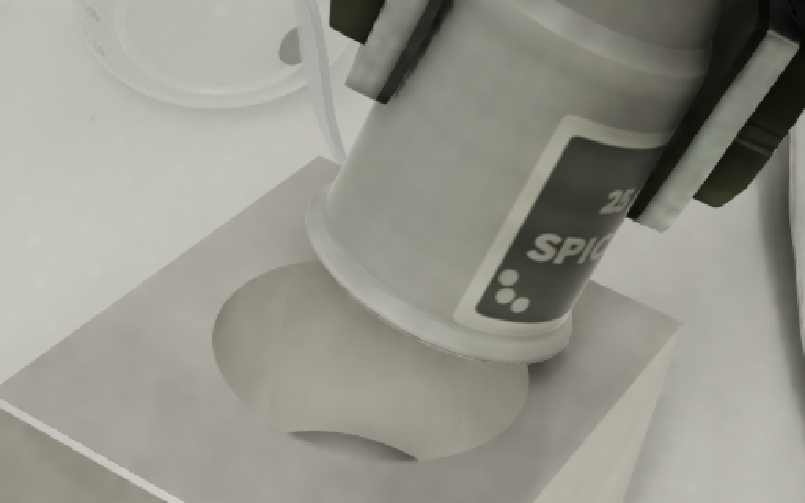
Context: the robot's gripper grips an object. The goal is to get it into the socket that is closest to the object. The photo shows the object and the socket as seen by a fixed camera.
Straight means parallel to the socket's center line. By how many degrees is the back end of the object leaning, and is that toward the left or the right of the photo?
14°, toward the right.
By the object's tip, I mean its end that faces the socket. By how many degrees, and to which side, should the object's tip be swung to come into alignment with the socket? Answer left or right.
14 degrees, right
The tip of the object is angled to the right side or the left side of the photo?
It is angled to the left side.
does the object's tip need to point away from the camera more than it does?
yes
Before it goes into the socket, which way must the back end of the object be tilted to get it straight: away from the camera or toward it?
The back end must be tilted 6° toward the camera.
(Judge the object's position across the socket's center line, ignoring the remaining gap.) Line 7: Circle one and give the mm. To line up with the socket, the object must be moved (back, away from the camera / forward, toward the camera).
Forward, toward the camera, 11.8 mm
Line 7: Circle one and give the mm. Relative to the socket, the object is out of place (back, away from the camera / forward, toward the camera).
Back, away from the camera, 11.8 mm
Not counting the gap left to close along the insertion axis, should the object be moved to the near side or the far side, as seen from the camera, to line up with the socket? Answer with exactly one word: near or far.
near
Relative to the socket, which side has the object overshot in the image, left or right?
Right
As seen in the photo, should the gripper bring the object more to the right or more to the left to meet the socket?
It should bring it more to the left.
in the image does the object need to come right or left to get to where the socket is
left
